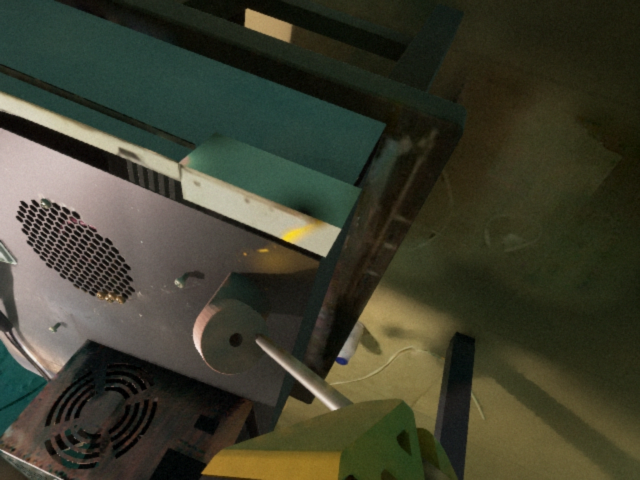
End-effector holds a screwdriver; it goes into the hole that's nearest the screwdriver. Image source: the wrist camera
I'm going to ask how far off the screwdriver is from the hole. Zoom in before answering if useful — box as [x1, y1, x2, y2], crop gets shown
[200, 270, 300, 370]
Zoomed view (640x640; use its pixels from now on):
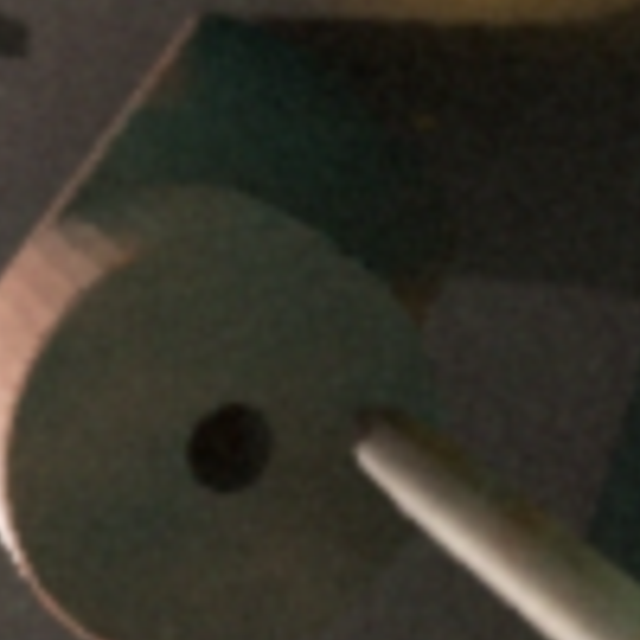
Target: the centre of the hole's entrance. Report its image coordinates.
[230, 447]
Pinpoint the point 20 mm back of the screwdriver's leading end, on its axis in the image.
[459, 501]
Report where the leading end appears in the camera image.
[359, 417]
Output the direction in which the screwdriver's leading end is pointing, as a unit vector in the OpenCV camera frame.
[-0.44, -0.05, 0.89]
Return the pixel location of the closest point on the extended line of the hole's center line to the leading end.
[237, 455]
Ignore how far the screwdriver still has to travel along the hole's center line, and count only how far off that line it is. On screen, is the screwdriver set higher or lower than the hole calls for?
higher
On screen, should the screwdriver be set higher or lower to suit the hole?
lower
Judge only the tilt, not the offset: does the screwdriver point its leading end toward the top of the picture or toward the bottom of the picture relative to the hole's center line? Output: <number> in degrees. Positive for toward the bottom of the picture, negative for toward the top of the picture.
-1.2
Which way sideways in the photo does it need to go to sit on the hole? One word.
left
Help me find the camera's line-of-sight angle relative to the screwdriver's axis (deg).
23.5°
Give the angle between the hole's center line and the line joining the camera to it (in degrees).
20.9°
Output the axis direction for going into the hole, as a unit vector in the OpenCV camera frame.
[-0.44, -0.03, 0.90]
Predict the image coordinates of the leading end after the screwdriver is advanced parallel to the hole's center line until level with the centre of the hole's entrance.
[350, 410]
